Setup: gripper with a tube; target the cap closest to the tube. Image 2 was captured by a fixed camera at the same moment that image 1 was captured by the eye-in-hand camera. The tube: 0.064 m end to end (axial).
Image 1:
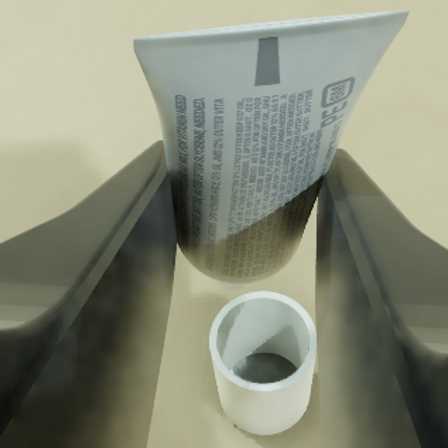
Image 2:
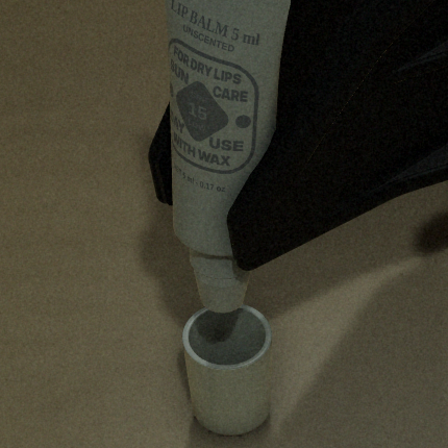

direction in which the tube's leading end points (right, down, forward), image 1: [-0.05, 0.44, 0.90]
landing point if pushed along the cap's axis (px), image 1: (234, 315)
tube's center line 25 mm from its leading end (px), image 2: (222, 178)
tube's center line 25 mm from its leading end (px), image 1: (243, 193)
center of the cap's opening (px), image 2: (226, 335)
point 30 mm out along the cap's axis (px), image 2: (217, 212)
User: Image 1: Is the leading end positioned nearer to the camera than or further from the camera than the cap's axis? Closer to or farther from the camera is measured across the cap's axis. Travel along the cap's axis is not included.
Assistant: further
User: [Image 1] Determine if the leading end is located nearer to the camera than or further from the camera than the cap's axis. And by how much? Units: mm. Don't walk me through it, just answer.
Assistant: 3.8 mm further
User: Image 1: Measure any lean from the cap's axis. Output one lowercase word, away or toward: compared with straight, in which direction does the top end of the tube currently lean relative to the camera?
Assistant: toward
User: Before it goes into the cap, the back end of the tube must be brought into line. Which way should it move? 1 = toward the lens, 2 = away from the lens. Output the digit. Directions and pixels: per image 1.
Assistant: 2
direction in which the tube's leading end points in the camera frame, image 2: [0.08, 0.78, 0.62]
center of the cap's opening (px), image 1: (263, 339)
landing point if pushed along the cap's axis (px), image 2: (226, 360)
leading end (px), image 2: (222, 301)
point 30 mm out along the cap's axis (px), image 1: (262, 235)
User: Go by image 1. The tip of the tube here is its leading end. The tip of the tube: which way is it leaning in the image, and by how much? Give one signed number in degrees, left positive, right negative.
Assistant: 4°
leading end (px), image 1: (232, 267)
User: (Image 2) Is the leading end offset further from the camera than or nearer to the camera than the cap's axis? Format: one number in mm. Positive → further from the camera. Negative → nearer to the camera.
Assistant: -5.5
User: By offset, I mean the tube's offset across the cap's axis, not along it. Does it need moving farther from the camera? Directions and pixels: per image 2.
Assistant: Yes.
